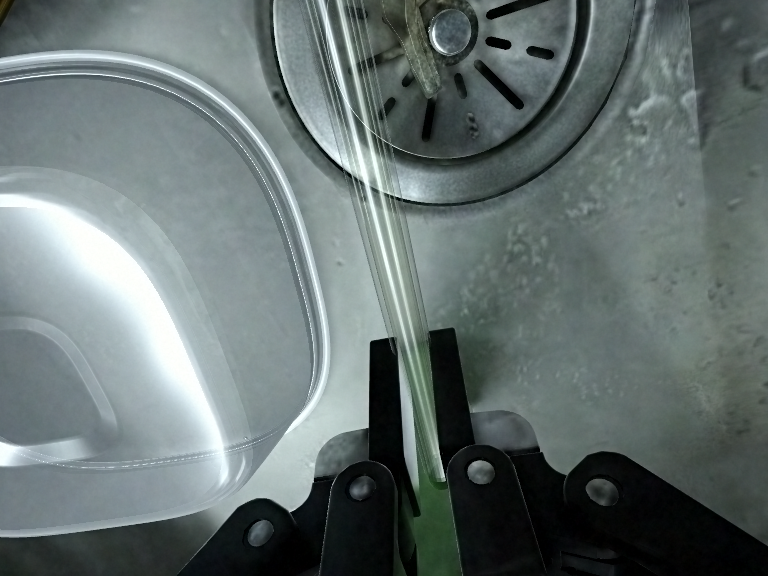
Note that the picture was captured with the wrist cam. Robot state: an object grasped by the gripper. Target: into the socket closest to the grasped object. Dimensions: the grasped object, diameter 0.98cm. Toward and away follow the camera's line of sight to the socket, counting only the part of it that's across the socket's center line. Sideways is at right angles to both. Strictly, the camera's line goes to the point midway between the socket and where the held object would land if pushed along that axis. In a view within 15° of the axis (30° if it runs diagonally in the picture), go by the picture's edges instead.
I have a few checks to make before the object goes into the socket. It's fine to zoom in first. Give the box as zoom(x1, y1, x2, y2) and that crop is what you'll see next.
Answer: zoom(350, 400, 470, 520)
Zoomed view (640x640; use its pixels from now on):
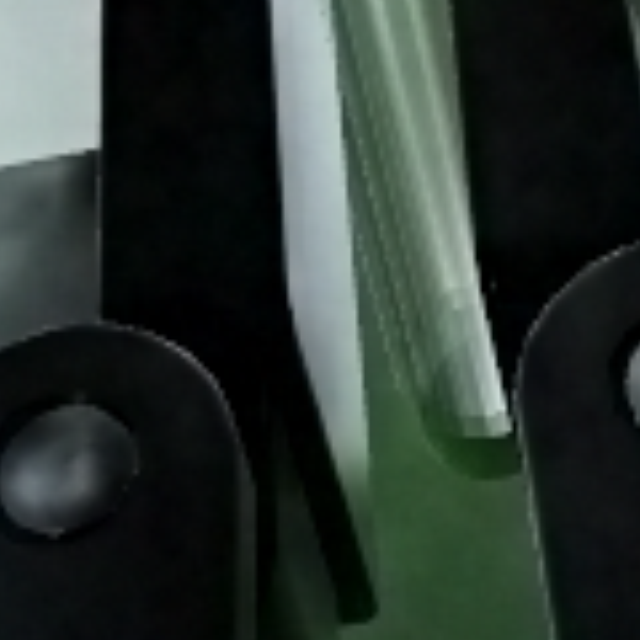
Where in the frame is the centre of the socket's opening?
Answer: (504, 397)
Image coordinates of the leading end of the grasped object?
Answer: (479, 361)
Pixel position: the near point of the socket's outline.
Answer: (544, 460)
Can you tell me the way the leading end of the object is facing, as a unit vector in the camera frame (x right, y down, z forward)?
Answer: [0.20, 0.79, 0.58]
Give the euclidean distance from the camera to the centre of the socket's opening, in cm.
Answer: 16.2 cm
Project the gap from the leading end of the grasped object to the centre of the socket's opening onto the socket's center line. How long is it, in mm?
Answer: 3 mm
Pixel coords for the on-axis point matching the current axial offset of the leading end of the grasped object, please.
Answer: (485, 366)
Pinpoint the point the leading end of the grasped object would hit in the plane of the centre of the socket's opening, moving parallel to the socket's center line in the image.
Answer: (499, 391)
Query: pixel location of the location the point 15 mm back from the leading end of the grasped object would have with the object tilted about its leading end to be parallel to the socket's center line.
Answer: (372, 191)
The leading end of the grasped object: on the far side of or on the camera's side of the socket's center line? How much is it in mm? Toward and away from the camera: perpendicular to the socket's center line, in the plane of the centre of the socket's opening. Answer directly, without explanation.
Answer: 1 mm to the far side
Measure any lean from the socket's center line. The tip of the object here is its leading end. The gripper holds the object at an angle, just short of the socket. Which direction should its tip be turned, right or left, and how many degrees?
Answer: Right, 11.2 degrees
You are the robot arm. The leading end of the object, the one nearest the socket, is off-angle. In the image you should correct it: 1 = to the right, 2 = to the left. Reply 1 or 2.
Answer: 1
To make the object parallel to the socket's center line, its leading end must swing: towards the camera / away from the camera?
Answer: Towards
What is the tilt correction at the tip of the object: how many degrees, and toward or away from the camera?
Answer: 11.3° toward the camera
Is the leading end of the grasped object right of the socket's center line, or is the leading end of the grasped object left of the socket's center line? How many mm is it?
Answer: 0 mm
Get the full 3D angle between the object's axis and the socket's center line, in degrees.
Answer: 15.8
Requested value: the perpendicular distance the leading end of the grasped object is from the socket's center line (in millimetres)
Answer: 1
